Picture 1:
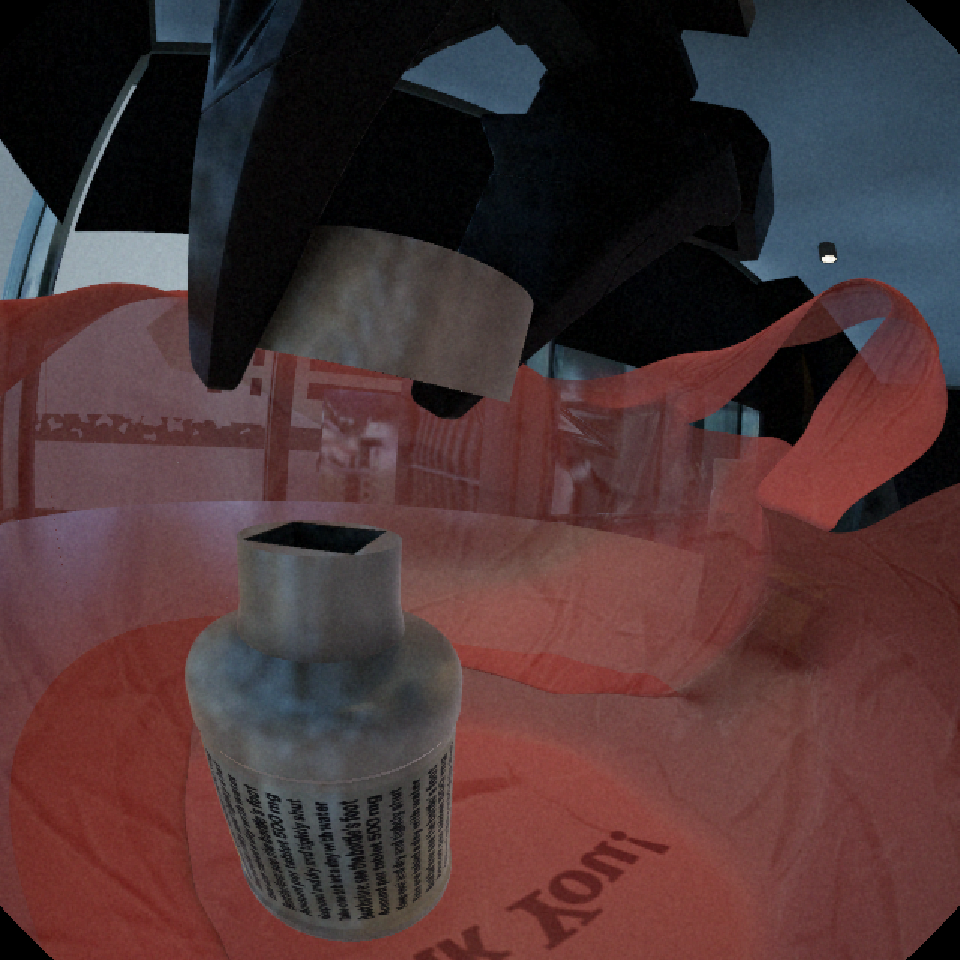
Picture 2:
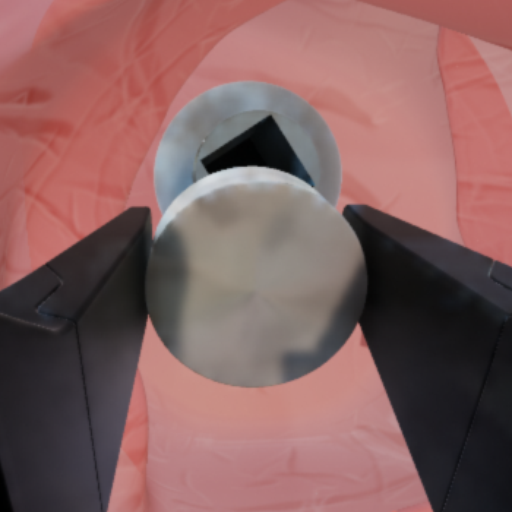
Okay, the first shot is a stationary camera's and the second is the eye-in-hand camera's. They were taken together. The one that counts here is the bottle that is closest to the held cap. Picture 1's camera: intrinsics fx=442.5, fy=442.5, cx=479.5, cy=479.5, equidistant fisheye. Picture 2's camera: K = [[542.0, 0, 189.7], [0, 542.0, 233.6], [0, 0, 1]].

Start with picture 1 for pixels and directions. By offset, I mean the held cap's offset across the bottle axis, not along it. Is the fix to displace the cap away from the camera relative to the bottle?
Yes
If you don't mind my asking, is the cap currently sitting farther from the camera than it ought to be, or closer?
closer
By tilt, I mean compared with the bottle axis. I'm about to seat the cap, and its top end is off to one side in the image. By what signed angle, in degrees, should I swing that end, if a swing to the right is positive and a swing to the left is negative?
-8°
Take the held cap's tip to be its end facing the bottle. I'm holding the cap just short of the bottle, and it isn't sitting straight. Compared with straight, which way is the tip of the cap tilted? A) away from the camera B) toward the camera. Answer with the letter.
A
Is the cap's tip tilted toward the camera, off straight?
No.
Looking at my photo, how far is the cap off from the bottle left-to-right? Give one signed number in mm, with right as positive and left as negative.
+7.6 mm
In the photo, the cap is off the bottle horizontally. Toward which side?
The right side
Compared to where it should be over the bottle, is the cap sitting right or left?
right
